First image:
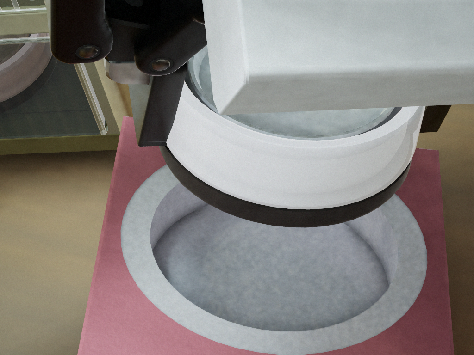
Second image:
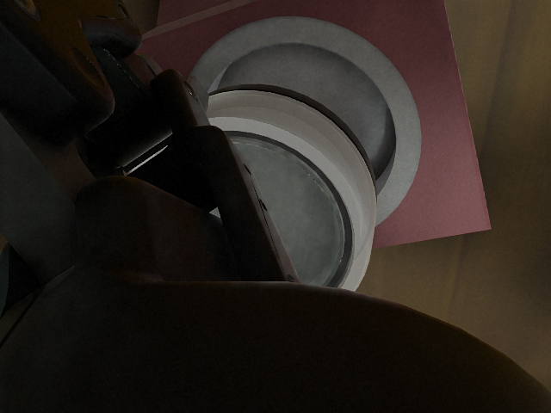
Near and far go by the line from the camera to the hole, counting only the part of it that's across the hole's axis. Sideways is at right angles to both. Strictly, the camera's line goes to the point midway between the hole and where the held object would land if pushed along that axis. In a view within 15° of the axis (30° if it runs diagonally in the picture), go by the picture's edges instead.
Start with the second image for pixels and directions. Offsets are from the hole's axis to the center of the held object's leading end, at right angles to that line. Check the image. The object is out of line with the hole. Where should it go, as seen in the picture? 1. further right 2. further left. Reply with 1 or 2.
1
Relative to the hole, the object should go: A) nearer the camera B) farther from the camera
A
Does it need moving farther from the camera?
No.
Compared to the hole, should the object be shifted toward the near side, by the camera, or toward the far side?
Toward the near side, 3.4 mm.
